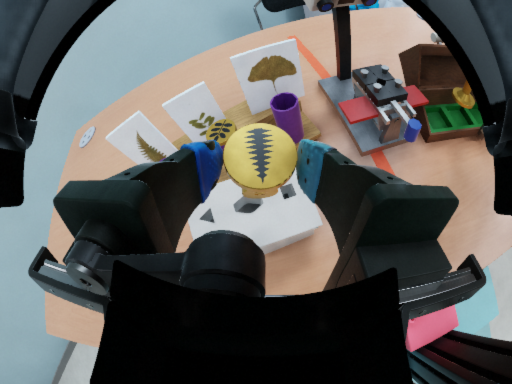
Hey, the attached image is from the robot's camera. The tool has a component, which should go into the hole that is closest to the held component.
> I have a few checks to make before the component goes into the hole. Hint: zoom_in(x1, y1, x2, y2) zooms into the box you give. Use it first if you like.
zoom_in(190, 130, 300, 240)
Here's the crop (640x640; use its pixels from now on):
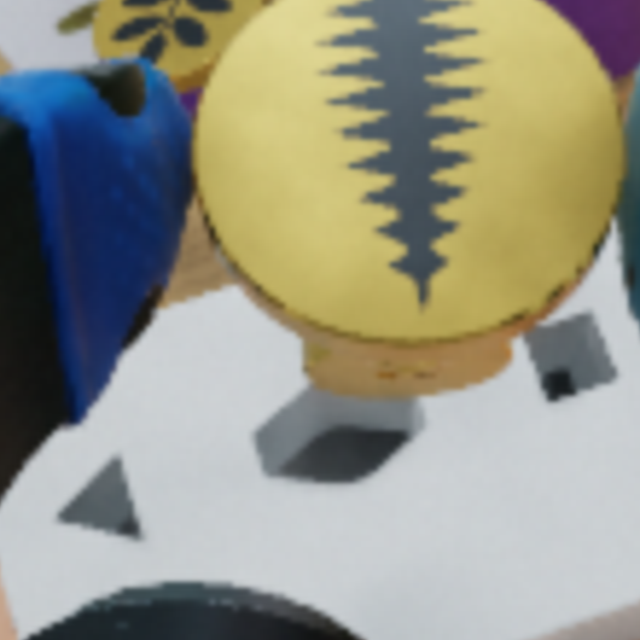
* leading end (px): [406, 372]
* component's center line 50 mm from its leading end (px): [407, 235]
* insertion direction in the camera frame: [0.00, 0.30, 0.95]
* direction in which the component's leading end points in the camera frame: [0.01, 0.30, 0.95]
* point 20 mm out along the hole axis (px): [335, 397]
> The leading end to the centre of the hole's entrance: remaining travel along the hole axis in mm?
Hard to tell from nearly end-on: about 23 to 46 mm. A side view would help.
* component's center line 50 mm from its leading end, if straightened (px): [413, 235]
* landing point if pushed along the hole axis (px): [402, 432]
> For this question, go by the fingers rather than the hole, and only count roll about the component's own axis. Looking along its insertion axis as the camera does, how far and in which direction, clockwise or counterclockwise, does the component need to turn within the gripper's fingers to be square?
It needs to turn 5.4° clockwise in the fingers.
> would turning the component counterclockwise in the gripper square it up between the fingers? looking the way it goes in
no
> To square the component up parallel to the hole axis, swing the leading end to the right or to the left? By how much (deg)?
left, 0.7 deg
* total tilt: 0.7 deg
